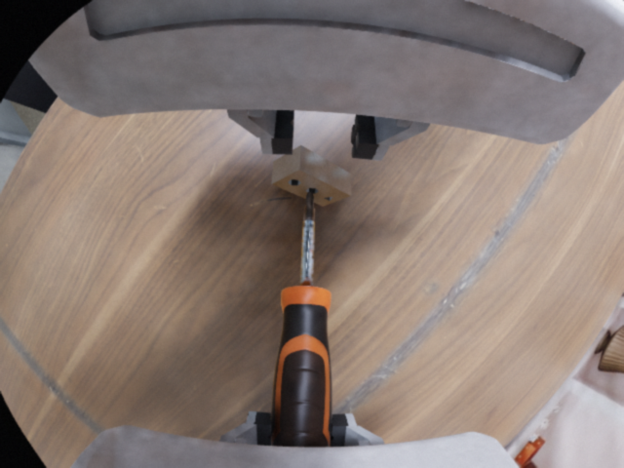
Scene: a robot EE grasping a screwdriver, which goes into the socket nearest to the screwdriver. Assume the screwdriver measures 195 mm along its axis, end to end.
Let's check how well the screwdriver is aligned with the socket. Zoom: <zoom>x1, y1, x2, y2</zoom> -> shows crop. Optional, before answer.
<zoom>280, 150, 380, 250</zoom>
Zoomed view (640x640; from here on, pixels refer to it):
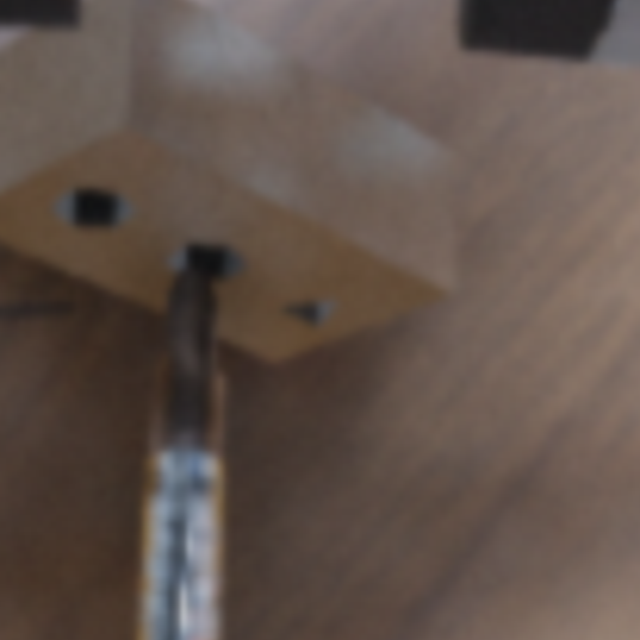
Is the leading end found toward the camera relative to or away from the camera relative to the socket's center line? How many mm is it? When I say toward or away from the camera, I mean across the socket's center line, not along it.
1.7 mm away
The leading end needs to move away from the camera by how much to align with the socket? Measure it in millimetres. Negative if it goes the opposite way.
-1.7
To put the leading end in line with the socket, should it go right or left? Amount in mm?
1.6 mm right
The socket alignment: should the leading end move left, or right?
Right
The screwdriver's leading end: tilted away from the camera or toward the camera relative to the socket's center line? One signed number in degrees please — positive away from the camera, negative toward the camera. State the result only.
+3.9
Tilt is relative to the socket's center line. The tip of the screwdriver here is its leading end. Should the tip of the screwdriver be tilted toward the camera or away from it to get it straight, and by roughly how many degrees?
Toward the camera, 3.9°
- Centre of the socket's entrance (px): (207, 262)
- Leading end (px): (193, 269)
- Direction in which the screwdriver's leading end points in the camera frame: [0.03, -0.92, 0.39]
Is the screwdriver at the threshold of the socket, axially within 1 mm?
Yes
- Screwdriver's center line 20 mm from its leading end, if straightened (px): (188, 433)
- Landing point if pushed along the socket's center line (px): (193, 268)
